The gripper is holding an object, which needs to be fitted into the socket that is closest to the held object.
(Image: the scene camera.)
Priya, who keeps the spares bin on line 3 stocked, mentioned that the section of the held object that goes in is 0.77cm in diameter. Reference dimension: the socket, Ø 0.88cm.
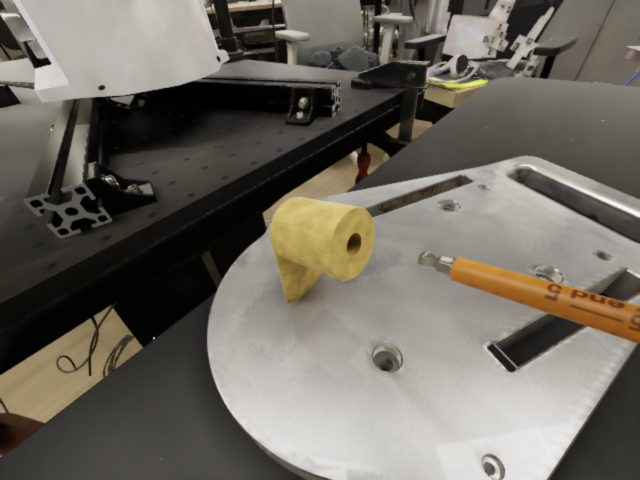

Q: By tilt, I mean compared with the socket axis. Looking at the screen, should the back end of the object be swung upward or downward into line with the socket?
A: upward
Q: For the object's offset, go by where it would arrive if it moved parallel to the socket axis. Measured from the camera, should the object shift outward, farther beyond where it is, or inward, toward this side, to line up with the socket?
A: Inward
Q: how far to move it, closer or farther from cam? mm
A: closer, 9.0 mm
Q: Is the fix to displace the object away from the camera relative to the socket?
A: No
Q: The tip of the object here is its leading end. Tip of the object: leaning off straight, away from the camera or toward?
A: Away
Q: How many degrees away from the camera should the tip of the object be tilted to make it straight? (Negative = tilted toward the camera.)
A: -4.6°
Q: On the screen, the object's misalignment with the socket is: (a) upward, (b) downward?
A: (a) upward
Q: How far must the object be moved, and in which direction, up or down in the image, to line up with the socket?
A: 1.5 mm down
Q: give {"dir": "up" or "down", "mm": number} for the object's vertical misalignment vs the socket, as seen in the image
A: {"dir": "up", "mm": 1.5}
